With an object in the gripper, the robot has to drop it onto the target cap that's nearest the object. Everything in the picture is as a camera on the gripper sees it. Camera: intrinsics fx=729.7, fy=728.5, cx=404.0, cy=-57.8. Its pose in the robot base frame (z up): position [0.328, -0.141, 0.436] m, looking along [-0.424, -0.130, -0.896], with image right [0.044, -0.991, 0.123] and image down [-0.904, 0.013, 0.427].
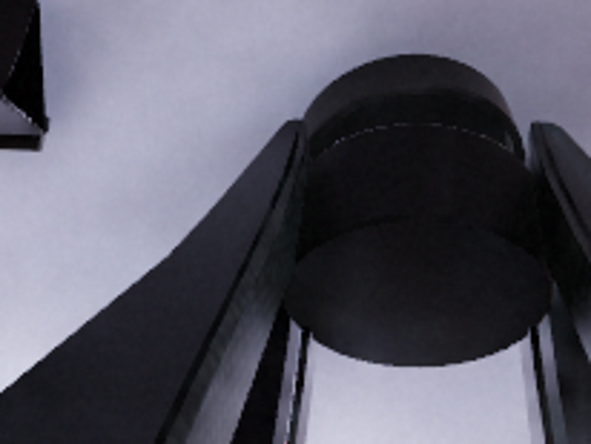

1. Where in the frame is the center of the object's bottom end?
(416, 204)
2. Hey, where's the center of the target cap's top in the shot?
(412, 181)
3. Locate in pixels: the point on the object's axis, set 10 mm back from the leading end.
(417, 277)
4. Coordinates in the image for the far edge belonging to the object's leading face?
(431, 273)
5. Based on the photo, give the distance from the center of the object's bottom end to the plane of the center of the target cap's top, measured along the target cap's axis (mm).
3.9
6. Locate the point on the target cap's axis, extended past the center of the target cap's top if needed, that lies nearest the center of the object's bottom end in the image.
(416, 202)
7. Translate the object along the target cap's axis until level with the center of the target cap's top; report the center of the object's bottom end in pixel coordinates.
(412, 183)
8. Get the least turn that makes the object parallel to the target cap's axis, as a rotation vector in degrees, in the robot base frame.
[7, 9, 0]
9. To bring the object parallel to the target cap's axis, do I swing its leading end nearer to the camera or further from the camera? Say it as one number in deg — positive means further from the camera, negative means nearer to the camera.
7.8
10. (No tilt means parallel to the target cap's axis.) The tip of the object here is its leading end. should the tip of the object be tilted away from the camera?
yes
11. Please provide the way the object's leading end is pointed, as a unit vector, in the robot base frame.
[0.16, -0.12, -0.98]
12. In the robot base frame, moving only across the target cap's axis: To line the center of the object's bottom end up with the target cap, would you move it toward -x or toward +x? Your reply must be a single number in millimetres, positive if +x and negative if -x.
0.3
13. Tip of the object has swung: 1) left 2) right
2
